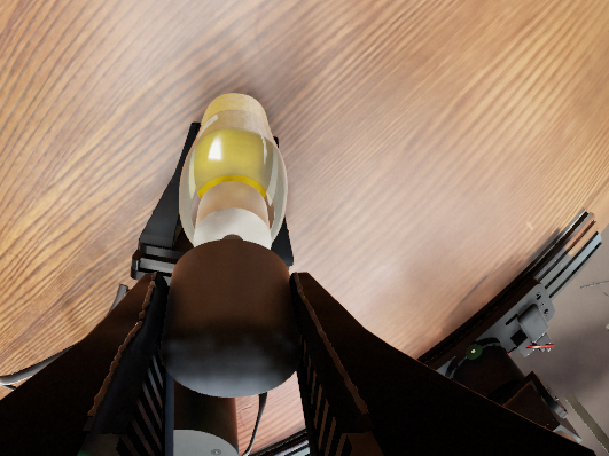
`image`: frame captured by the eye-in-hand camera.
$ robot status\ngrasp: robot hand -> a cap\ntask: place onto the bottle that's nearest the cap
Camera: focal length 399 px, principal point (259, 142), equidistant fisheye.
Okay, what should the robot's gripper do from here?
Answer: Swing the cap's tail end 8.5° to the near side, pivoting on its leading end. Shift the cap 2.2 mm to the far side. Then guide it straight on.
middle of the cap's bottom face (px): (230, 286)
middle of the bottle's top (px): (232, 244)
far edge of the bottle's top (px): (231, 277)
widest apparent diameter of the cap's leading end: 120 px
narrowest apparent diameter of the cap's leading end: 86 px
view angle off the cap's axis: 43.0°
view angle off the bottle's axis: 28.5°
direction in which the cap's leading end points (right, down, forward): [-0.05, -0.38, 0.92]
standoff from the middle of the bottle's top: 28.0 mm
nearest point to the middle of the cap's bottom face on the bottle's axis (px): (231, 293)
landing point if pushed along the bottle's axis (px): (231, 238)
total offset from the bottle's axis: 2.2 mm
